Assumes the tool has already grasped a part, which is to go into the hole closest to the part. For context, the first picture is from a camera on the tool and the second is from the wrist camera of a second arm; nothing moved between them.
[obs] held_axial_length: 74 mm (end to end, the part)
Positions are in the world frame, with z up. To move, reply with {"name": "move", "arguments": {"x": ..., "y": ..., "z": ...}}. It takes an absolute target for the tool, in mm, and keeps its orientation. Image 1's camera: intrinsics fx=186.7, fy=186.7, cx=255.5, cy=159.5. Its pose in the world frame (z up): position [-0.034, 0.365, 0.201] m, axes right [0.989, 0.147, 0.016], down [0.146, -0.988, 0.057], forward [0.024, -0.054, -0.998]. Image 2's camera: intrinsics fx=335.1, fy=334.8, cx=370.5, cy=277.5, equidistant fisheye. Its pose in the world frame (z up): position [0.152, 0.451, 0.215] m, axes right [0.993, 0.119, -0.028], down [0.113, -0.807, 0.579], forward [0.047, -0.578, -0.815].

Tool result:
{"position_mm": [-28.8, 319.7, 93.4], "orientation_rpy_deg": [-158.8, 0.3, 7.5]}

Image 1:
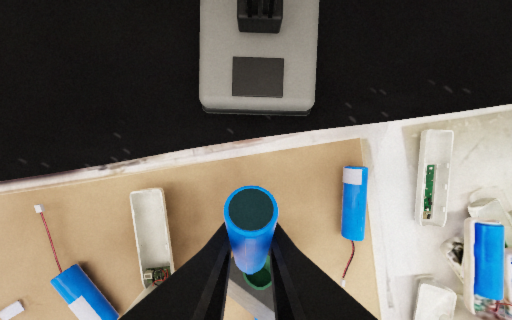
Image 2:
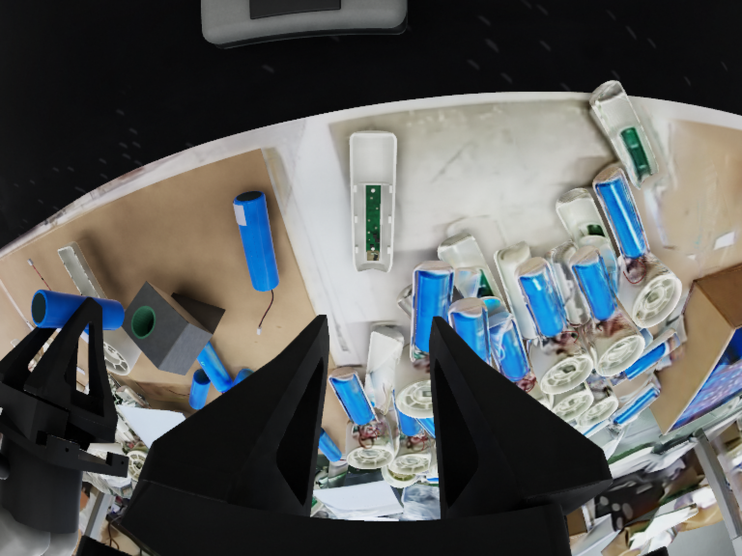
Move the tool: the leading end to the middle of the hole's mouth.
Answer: {"name": "move", "arguments": {"x": -18.7, "y": 299.8, "z": 76.7}}
